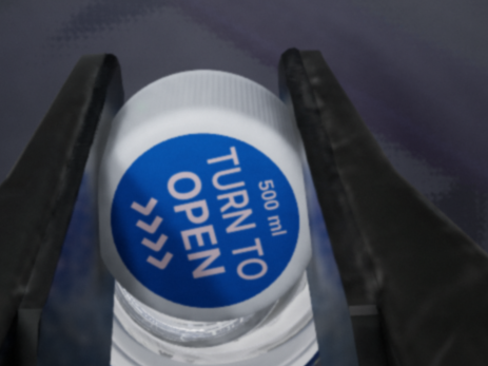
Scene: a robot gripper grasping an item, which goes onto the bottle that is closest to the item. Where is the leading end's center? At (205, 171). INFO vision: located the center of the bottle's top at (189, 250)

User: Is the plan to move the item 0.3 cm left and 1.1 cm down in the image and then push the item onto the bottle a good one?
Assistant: No. Tilt the item's rear end 27 degrees up in the image, pivoting on its leading end. Then make that move, and slide it straight on.
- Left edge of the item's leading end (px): (100, 172)
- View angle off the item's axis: 23 degrees
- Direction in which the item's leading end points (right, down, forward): [0.08, -0.20, 0.98]
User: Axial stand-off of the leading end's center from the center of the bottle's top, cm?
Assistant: Hard to tell when looking along the axis: about 0.7 to 2.3 cm. A look from the side would help.
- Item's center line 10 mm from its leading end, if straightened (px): (202, 165)
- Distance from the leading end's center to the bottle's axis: 1.2 cm
